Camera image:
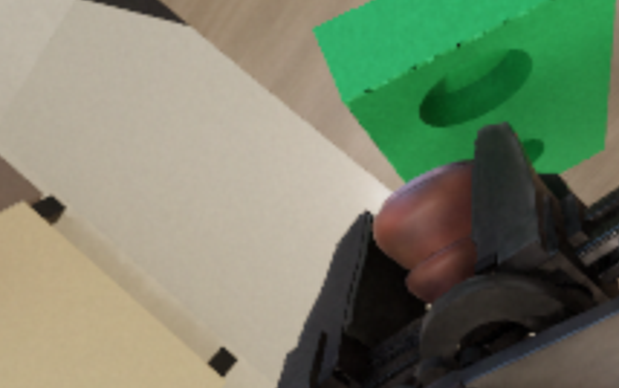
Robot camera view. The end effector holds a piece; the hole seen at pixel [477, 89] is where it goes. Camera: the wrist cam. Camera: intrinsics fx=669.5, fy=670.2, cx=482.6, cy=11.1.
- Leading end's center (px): [430, 187]
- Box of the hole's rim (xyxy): [419, 49, 532, 127]
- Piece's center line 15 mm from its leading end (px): [455, 243]
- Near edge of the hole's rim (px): [466, 61]
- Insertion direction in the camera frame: [-0.44, -0.74, 0.51]
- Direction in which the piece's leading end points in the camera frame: [-0.43, -0.78, 0.45]
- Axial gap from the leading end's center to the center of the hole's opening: 0.0239 m
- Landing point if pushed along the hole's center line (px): [395, 110]
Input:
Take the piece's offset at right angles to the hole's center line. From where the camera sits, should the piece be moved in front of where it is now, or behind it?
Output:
behind
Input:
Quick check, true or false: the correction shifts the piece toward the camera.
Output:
False
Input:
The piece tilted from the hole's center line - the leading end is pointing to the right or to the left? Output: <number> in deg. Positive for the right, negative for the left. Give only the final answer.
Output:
1.0
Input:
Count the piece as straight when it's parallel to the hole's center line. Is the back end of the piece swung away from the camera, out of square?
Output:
Yes
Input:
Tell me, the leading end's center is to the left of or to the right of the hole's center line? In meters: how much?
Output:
0.0228 m left
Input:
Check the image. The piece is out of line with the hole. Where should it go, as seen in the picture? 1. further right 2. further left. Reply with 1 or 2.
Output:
1
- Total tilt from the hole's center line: 4.3 degrees
